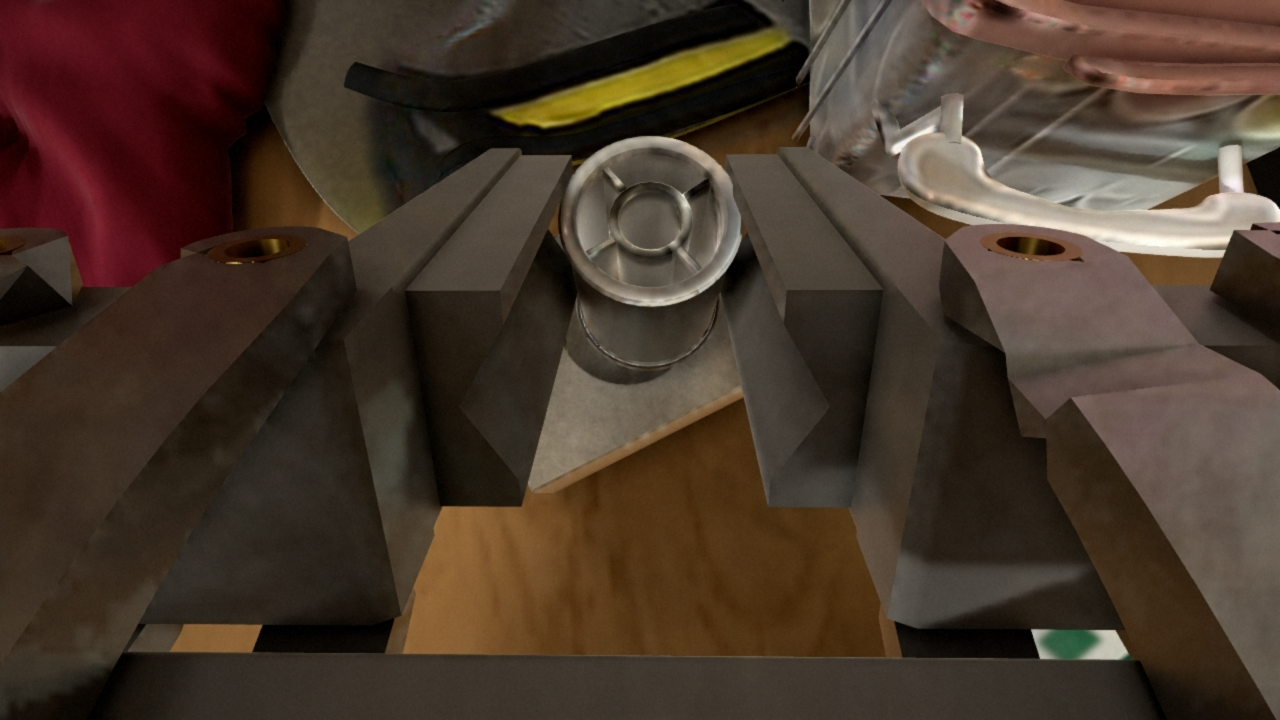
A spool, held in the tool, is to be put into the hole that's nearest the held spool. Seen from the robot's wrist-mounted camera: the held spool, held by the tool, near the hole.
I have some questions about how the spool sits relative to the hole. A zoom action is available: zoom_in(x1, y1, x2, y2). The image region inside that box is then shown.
zoom_in(440, 160, 790, 510)
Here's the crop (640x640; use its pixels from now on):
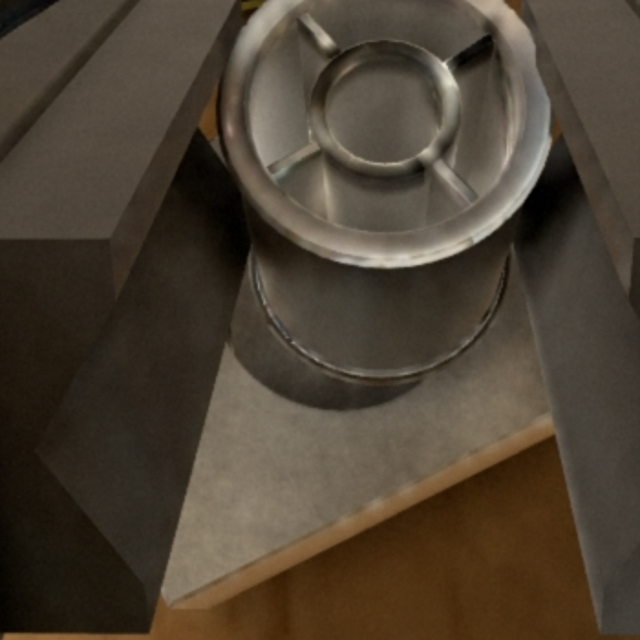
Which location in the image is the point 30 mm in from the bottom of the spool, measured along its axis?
(384, 123)
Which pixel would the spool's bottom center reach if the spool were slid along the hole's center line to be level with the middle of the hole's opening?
(378, 282)
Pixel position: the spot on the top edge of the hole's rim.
(341, 162)
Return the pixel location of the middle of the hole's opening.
(340, 284)
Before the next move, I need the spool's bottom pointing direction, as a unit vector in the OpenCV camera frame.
[0.00, 0.26, 0.97]
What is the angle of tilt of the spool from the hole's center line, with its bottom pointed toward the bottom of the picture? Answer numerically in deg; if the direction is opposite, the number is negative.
4.5
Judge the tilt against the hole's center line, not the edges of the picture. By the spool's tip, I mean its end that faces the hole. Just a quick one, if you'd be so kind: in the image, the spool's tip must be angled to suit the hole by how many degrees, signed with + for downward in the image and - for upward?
-4.5°
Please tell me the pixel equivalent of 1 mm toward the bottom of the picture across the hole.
9.5
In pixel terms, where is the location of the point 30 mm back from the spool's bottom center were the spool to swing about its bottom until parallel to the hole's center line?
(386, 153)
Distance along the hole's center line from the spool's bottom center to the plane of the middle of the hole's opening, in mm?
Unclear from nearly end-on: about 1 to 15 mm. A look from the side would help.
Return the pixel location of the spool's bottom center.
(379, 259)
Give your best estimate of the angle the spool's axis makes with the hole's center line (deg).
4.5°
